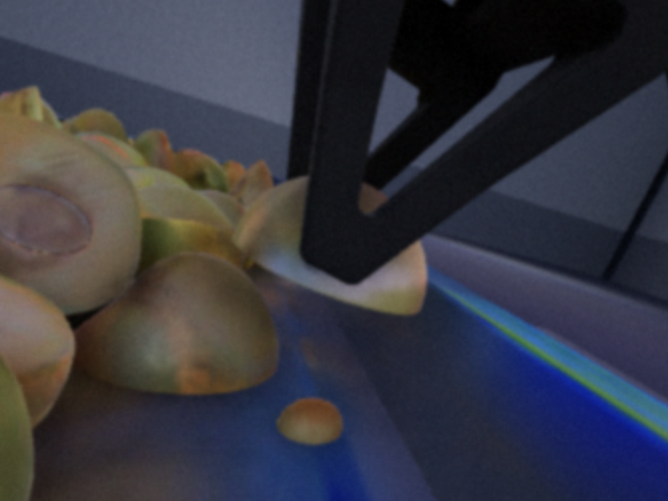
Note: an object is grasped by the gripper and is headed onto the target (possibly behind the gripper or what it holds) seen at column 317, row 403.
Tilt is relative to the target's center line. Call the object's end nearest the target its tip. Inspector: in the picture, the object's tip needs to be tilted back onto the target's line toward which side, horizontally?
Right

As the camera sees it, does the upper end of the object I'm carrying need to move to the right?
No

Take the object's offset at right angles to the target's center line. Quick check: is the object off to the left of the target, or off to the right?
It's off to the left.
